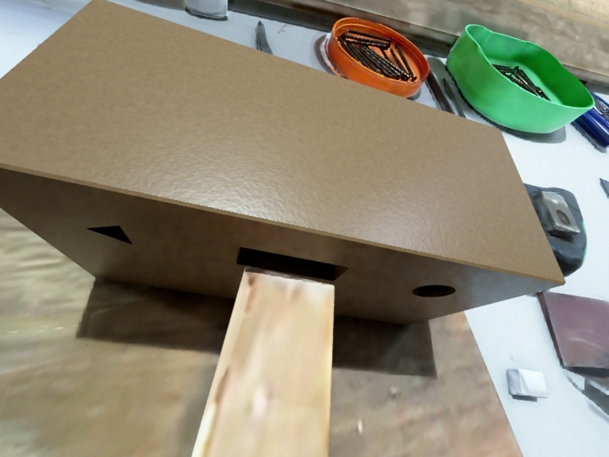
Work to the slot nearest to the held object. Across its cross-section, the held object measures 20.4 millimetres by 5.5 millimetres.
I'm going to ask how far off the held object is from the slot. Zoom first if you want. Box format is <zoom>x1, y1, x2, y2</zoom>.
<zoom>120, 187, 390, 457</zoom>
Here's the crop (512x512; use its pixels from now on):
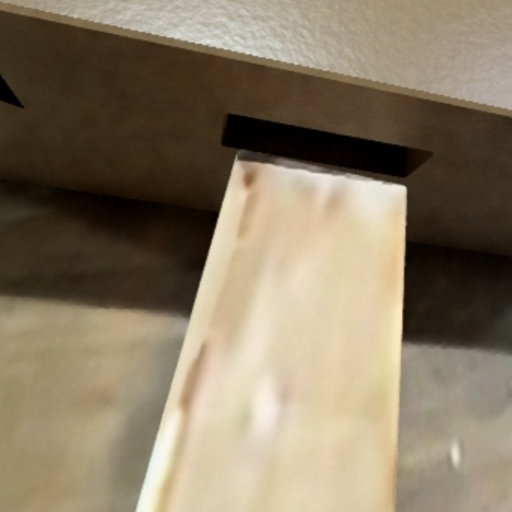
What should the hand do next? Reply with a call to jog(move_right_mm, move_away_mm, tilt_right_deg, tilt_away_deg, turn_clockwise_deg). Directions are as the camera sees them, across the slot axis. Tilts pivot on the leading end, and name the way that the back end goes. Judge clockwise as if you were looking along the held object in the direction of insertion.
jog(0.1, 0.5, 2, 8, 1)
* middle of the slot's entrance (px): (324, 148)
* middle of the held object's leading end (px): (320, 176)
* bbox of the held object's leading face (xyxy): [234, 146, 408, 202]
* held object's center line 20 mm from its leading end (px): (290, 365)
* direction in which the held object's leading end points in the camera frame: [0.10, -0.78, 0.62]
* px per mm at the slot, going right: 8.0
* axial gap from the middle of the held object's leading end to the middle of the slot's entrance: 4 mm
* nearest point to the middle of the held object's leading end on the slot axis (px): (321, 177)
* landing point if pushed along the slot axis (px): (324, 147)
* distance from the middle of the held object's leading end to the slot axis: 1 mm
